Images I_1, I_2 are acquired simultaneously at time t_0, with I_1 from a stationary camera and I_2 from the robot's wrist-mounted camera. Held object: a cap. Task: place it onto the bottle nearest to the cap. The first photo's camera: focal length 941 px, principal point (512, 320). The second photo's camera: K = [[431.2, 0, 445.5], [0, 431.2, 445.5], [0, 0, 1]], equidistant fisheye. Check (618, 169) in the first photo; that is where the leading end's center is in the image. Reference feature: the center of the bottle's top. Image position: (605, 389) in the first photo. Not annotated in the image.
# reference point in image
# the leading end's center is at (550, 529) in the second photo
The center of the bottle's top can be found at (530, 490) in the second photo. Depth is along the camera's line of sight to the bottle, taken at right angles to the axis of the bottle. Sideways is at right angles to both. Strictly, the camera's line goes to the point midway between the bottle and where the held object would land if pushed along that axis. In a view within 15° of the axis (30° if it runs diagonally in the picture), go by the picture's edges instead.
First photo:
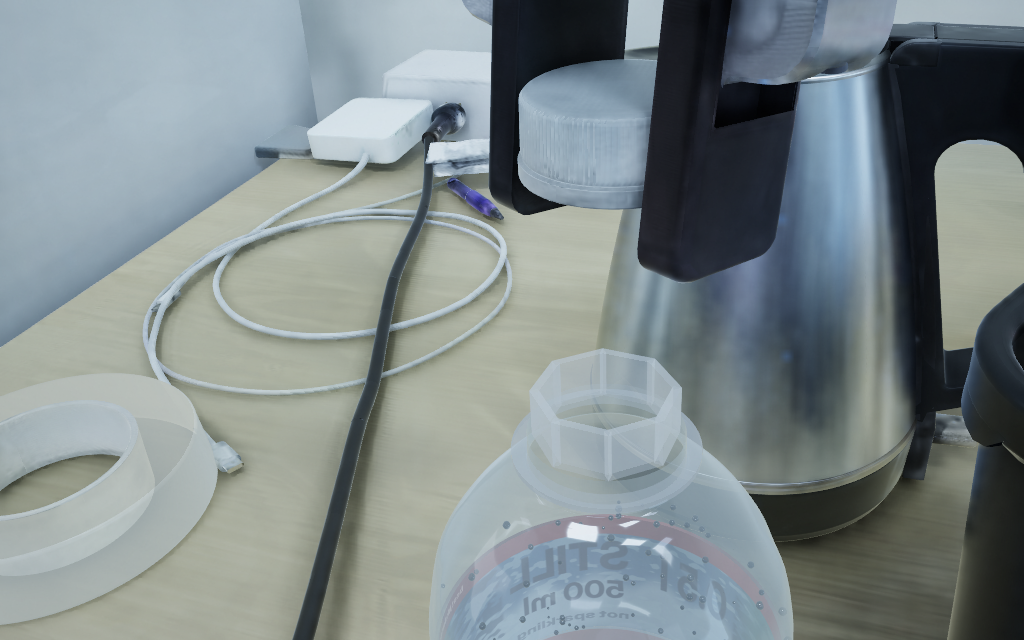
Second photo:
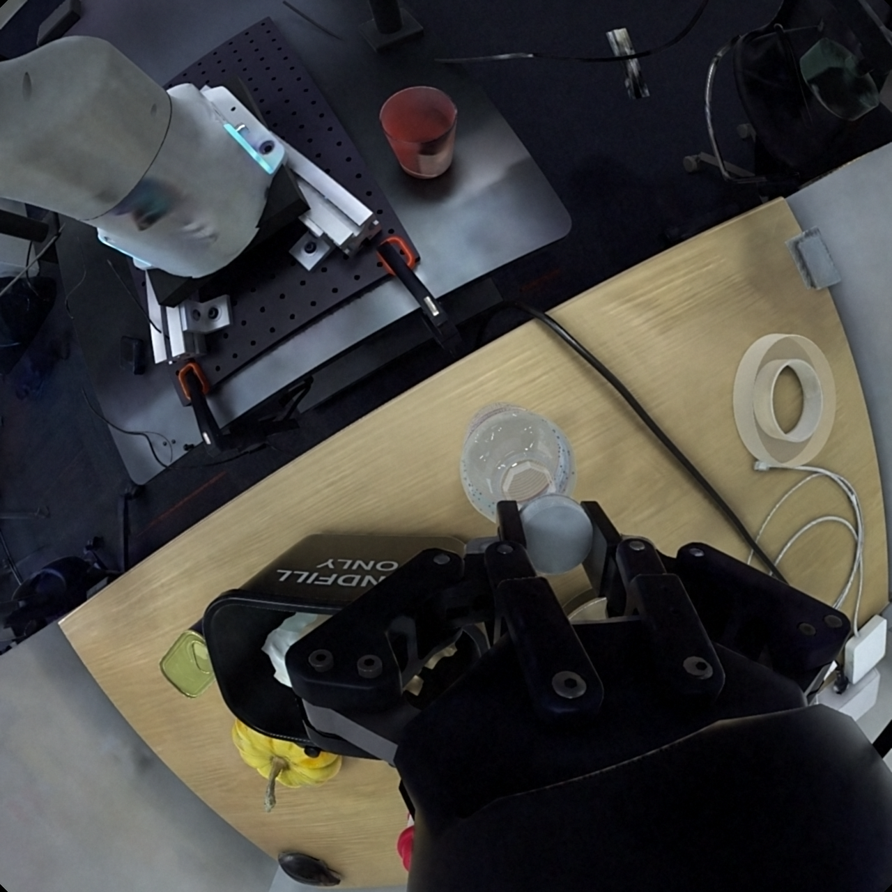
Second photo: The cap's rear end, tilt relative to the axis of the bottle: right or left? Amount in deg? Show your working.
Leading end at (550, 529)
10 mm back along its center line: (555, 538)
If it were straight, that would be at (555, 538)
The difference has a component of 0.2 px right
At about 2.84 px/mm, that's 0.2 / 2.84 = 0.1 mm
Its rear end leans asin(0.1 / 10) = 1° that way, so its leading end points left
Answer: right, 1°

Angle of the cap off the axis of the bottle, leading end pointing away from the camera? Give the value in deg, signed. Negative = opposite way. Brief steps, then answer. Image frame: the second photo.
If it were straight, the cap would be seen about 22° from end-on
It's seen about 22° from end-on
Its rear end leans 22 - 22 = 0°
Answer: 0

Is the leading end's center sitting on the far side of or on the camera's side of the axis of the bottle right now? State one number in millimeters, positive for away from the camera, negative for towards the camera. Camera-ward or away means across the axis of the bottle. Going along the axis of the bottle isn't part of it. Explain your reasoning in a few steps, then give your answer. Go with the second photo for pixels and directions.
The second photo: leading end at (550, 529), bottle at (530, 490)
The first photo: leading end at (618, 169), bottle at (605, 389)
Let g be the gap along the axis, d the offset away from the second photo's camera, and s the offset to the right in the second photo
s ≈ -0.3 mm
In the second photo it looks 16.5 mm out along the axis: 0.28 g + 0.96 d = 16.5
In the first photo it looks 31.4 mm out along the axis: 0.82 g + 0.55 d + 0.15 s = 31.4
Solving: g = 33.3 mm, d = 7.5 mm
Answer: 7.5
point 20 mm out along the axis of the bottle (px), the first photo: (603, 274)
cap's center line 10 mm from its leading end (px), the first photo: (617, 100)
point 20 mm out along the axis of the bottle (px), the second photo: (536, 502)
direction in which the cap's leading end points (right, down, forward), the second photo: [0.05, -0.13, 0.99]
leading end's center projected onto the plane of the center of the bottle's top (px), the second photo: (537, 505)
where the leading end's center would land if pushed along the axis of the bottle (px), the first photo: (619, 363)

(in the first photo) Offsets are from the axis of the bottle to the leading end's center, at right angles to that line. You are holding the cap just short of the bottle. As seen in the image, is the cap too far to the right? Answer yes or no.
Yes

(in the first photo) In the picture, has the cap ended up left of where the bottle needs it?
No
